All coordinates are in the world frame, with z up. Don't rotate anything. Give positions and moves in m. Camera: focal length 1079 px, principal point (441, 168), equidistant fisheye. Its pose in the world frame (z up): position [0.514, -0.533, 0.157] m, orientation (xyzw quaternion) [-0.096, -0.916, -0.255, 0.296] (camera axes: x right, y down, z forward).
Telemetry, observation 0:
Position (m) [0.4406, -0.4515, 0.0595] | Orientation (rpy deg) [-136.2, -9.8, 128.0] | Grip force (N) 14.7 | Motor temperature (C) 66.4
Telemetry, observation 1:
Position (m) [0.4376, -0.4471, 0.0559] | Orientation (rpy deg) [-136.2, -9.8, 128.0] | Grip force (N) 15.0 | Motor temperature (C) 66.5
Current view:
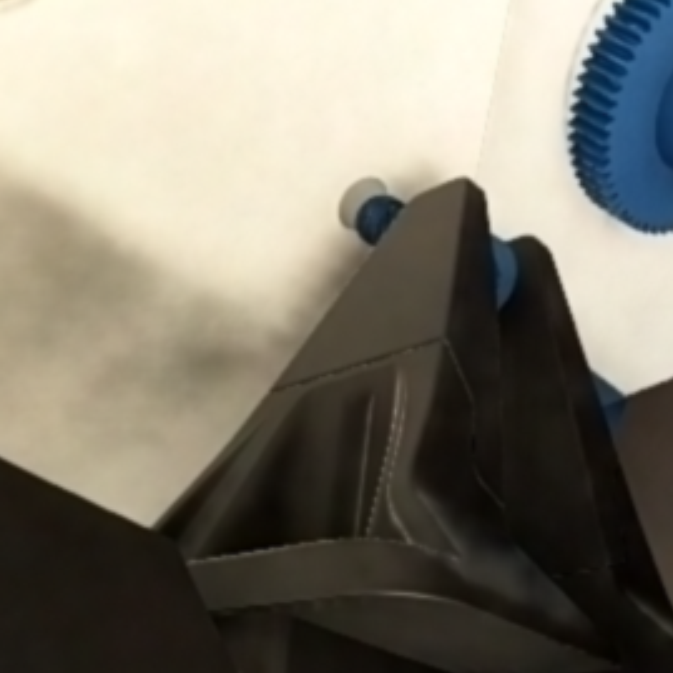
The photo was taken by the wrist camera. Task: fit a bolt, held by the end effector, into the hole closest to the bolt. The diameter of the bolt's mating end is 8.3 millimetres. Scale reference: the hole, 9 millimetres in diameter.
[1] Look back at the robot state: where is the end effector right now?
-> [0.4376, -0.4471, 0.0559]
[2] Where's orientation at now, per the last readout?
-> [-136.2, -9.8, 128.0]
